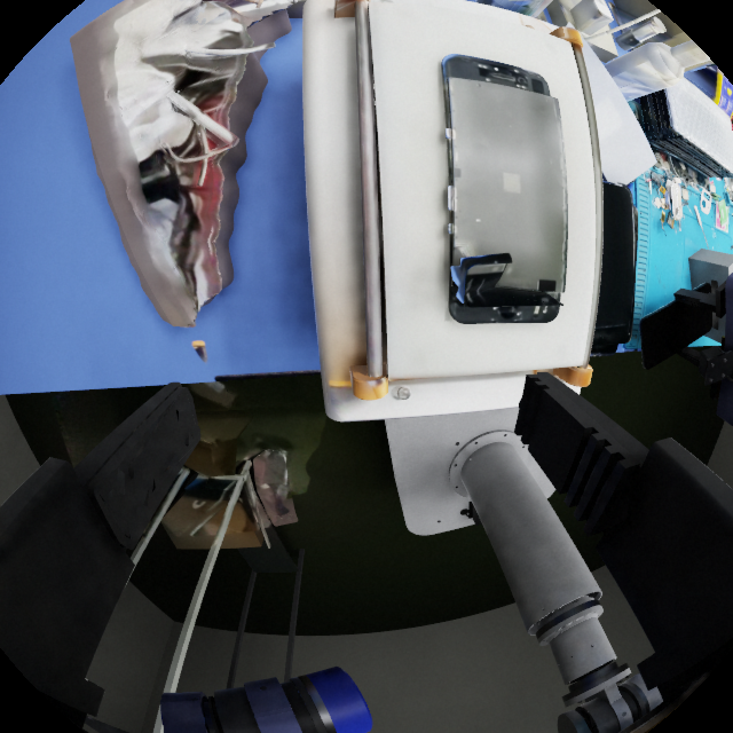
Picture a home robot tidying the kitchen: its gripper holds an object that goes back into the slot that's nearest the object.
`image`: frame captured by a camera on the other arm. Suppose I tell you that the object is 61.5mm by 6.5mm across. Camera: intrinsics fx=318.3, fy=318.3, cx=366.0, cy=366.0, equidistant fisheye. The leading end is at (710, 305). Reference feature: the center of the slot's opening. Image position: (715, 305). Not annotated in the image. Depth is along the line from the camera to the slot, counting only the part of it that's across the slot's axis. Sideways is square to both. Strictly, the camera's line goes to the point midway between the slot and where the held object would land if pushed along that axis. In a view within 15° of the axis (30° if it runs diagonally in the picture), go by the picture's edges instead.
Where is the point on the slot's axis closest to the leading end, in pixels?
(706, 313)

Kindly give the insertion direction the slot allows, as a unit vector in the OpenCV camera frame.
[0.88, -0.45, -0.14]

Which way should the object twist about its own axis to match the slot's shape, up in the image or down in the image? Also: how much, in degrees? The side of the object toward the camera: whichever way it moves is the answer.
0°

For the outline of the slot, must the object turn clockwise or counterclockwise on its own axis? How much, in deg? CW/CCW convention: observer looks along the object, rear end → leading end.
0°

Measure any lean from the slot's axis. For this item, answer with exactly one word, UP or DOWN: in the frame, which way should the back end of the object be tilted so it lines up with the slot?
DOWN

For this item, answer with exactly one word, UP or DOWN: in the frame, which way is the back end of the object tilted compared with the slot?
UP

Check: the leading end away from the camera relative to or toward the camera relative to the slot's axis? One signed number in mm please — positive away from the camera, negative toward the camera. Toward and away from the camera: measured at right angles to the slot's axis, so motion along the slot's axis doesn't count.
-14.0

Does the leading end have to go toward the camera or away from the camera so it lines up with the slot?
Away

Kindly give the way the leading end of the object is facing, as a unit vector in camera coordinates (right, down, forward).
[0.88, -0.39, -0.28]

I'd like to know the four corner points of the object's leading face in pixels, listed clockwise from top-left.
(707, 282), (711, 283), (712, 327), (709, 325)

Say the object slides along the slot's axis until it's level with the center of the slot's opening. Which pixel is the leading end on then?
(719, 297)

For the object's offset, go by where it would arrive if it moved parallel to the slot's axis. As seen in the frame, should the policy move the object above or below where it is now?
Below

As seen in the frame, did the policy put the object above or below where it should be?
Above

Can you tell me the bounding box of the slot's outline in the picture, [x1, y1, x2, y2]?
[711, 280, 718, 329]

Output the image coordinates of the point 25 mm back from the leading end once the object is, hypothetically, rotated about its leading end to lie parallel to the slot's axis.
(701, 313)

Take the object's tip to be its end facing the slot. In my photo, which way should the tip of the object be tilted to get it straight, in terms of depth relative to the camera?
Away from the camera

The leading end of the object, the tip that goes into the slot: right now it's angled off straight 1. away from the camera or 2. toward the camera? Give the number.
2
